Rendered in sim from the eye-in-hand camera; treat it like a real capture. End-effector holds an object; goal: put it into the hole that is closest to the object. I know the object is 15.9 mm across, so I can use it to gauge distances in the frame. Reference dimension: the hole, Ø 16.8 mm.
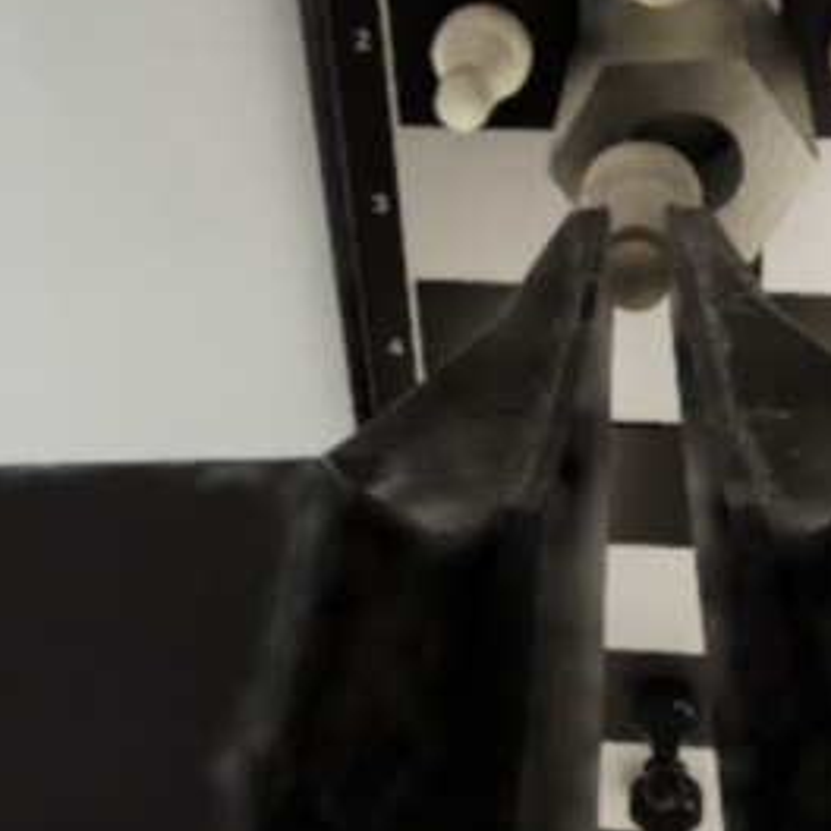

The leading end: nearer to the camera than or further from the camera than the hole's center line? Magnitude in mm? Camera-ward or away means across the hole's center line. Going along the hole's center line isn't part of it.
Further, 2.7 mm
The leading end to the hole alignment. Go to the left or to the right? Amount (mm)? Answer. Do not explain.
Right, 5.1 mm
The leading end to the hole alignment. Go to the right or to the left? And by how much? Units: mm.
Right, 5.1 mm
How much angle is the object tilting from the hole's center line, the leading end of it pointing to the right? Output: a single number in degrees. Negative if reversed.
0
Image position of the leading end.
(641, 192)
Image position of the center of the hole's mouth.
(680, 167)
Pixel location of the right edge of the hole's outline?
(744, 170)
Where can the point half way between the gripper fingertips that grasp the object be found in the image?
(633, 201)
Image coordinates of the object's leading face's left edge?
(582, 189)
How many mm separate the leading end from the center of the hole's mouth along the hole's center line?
2.7 mm
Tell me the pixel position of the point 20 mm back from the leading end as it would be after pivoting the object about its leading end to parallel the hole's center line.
(634, 278)
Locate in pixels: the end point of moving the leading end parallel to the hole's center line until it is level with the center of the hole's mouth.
(642, 182)
